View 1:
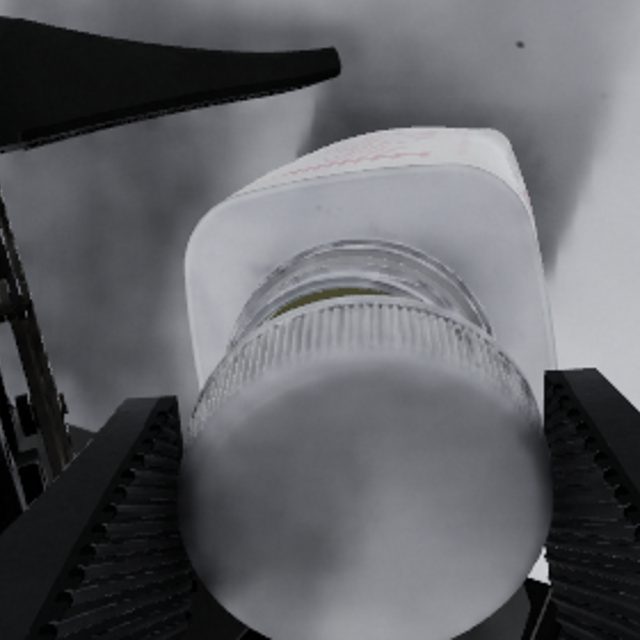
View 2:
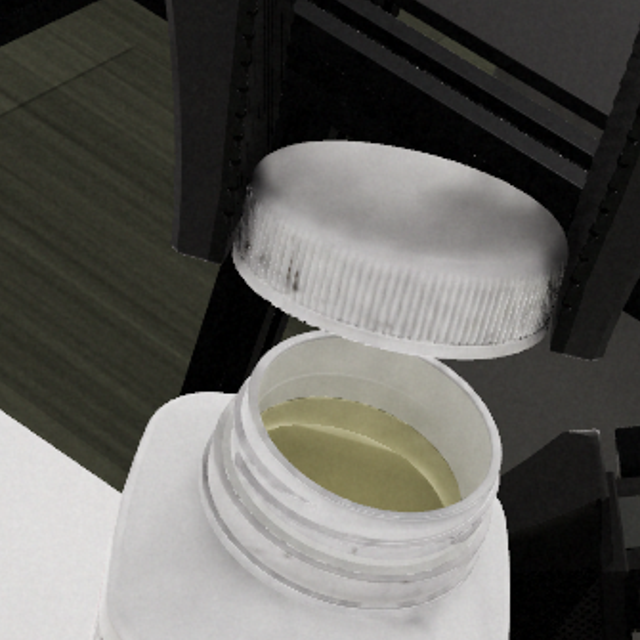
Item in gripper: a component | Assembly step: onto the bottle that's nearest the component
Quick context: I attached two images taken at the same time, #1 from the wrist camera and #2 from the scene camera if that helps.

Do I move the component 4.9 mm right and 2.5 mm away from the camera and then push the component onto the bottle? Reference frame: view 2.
Not yet. Tilt the component's back end 7° right and 15° towards the camera, pivoting on its leading end. Then make that move, and guide it straight on.
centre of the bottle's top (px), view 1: [350, 406]
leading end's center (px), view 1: [367, 452]
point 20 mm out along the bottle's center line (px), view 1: [327, 461]
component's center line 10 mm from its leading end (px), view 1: [368, 509]
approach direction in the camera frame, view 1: [0.05, -0.11, 0.99]
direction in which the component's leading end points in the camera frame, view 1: [-0.07, -0.36, 0.93]
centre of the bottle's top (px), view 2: [376, 419]
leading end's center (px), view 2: [390, 284]
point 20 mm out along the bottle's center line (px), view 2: [424, 307]
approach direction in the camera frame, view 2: [-0.26, 0.69, 0.67]
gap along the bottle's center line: 23.2 mm
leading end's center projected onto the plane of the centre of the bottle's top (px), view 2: [337, 416]
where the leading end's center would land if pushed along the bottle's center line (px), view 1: [387, 389]

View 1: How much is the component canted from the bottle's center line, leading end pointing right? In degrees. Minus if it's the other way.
-11

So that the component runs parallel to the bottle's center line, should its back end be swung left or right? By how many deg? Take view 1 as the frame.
left, 11°
